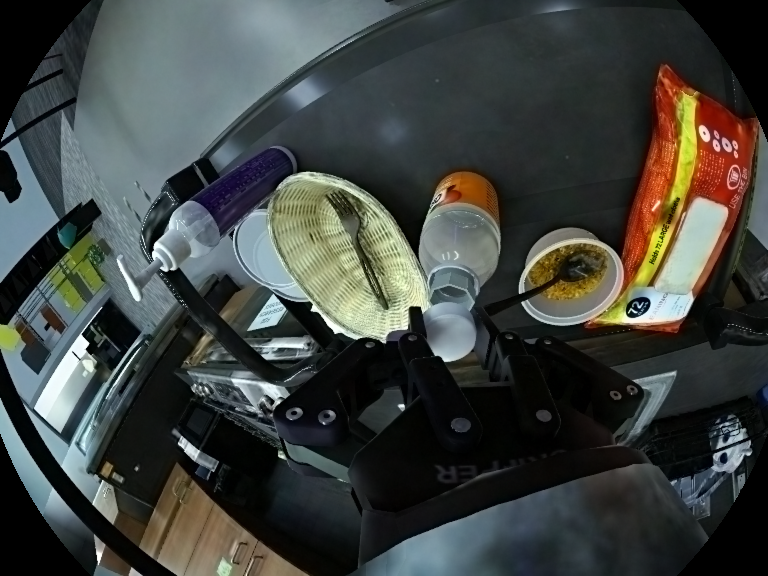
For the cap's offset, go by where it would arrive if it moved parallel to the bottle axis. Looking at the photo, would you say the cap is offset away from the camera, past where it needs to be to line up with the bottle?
Yes
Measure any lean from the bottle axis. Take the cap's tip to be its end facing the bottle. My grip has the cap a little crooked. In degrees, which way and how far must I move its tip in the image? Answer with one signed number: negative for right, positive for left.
-11°
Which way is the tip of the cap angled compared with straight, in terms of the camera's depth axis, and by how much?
Away from the camera, 16°
